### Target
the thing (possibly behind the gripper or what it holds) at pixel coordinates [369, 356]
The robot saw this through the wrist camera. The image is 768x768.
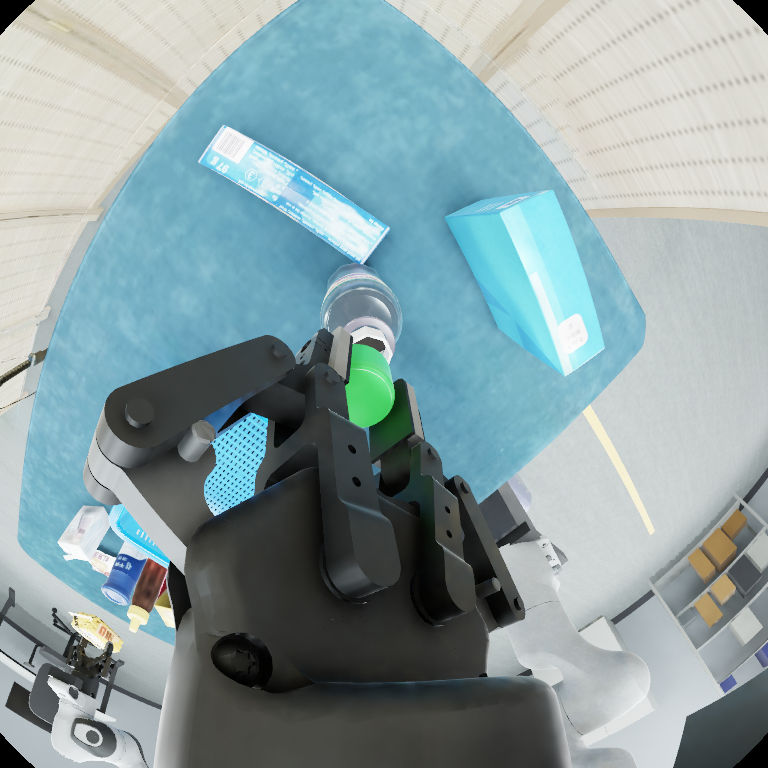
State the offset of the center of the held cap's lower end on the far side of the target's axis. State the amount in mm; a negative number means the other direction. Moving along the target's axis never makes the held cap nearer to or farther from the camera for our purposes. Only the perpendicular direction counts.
-4.6
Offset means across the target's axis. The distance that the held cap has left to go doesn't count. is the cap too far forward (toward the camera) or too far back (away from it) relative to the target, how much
too far forward, 4.6 mm
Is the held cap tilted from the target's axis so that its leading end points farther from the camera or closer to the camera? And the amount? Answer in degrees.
6 degrees closer
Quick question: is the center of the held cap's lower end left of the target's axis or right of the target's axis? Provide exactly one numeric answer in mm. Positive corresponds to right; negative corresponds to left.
-7.7
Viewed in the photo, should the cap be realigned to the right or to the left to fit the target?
Right
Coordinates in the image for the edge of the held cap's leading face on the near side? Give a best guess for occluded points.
(350, 344)
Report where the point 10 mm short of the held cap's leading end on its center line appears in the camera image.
(356, 387)
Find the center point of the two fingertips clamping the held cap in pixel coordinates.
(361, 378)
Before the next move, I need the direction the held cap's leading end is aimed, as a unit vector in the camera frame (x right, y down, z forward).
[-0.08, -0.51, 0.86]
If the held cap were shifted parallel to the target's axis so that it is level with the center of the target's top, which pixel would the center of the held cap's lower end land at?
(353, 350)
